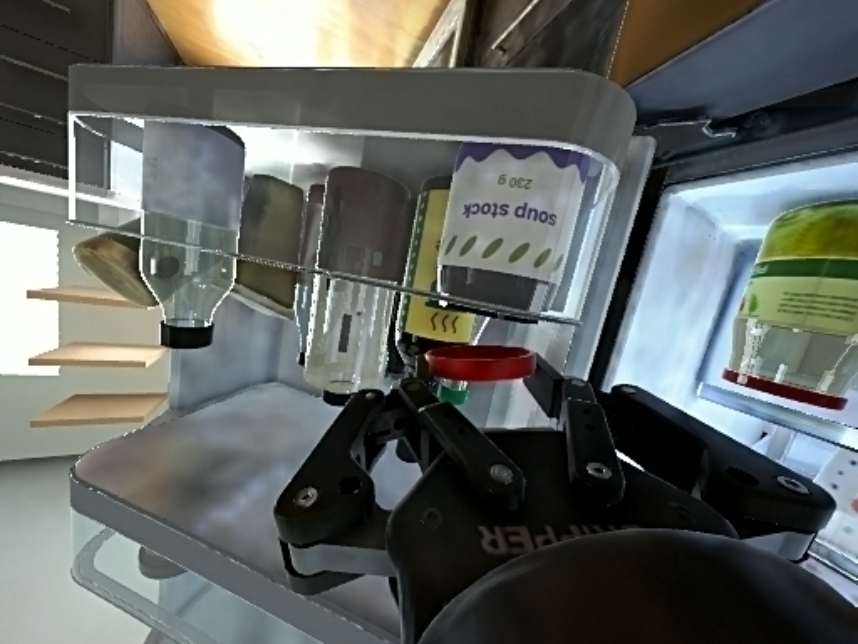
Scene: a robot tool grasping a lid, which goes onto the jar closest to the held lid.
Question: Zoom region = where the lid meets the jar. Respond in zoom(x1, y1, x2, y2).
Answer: zoom(400, 230, 590, 420)
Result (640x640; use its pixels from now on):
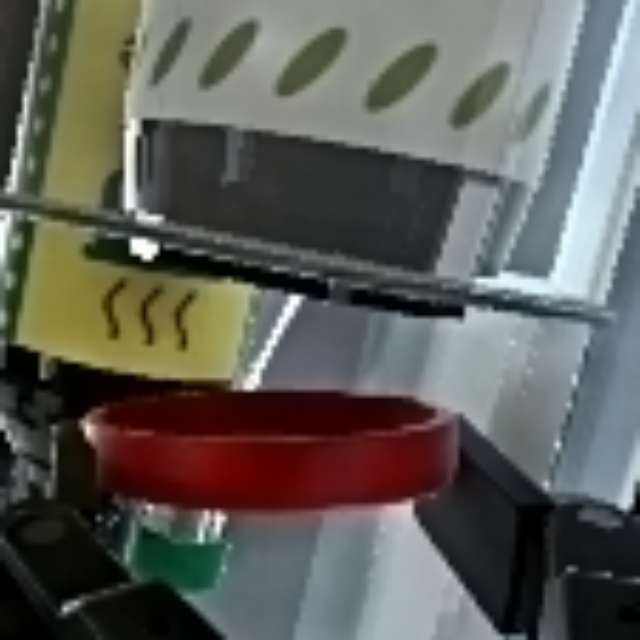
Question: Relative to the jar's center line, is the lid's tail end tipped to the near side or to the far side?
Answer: near side
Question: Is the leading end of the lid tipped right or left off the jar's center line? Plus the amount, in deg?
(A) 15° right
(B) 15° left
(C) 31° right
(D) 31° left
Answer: B
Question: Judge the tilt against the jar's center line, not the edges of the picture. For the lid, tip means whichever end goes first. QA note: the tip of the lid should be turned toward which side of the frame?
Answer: Right
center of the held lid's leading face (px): [262, 410]
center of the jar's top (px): [292, 282]
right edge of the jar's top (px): [463, 319]
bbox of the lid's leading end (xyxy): [83, 389, 454, 442]
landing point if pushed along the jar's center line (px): [292, 282]
